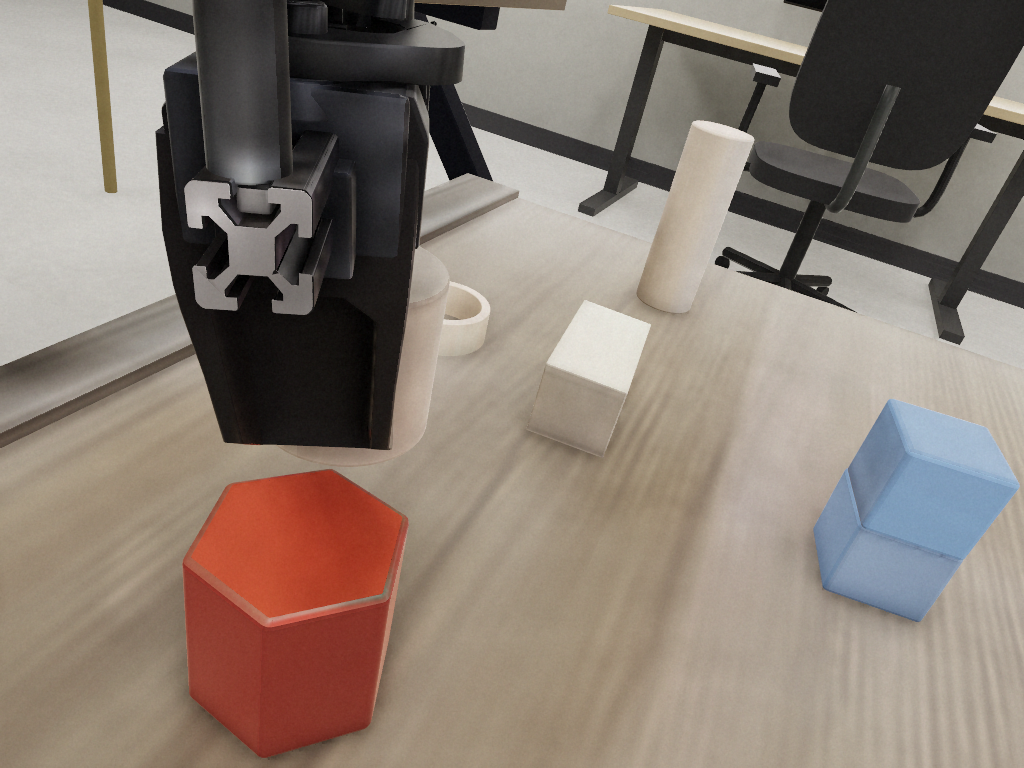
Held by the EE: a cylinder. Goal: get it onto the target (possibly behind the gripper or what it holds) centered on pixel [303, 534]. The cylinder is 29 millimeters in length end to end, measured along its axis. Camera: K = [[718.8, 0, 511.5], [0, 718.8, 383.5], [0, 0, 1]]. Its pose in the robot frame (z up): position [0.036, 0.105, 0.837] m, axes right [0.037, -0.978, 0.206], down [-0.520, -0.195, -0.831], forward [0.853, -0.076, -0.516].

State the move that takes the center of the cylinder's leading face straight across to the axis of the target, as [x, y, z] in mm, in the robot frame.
[-3.0, 4.7, 0.0]

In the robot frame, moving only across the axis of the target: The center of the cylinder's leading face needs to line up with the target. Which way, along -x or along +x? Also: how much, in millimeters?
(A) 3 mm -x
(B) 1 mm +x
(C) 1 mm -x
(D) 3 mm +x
A

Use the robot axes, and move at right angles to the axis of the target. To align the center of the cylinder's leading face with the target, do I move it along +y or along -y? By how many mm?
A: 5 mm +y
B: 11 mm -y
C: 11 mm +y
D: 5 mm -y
A

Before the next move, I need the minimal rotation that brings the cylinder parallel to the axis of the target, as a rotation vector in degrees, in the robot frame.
[1, 0, 0]

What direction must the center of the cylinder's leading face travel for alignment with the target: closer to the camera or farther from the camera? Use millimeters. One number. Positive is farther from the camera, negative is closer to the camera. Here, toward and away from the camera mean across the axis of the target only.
-2

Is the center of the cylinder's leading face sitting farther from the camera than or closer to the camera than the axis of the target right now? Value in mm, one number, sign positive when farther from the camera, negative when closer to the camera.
2

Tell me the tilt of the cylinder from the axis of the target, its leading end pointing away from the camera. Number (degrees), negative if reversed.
0

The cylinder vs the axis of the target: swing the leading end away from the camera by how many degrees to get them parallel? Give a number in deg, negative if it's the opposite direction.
0

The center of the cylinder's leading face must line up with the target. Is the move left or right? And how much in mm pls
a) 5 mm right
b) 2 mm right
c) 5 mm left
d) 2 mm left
c

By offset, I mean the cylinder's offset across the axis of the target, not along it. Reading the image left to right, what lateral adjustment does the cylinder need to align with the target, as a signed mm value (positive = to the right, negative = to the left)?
-5 mm
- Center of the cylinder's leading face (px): (344, 416)
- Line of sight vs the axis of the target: 45°
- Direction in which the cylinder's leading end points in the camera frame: [-0.19, 0.84, 0.51]
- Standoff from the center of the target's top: 27 mm
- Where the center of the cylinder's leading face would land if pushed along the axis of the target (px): (332, 528)
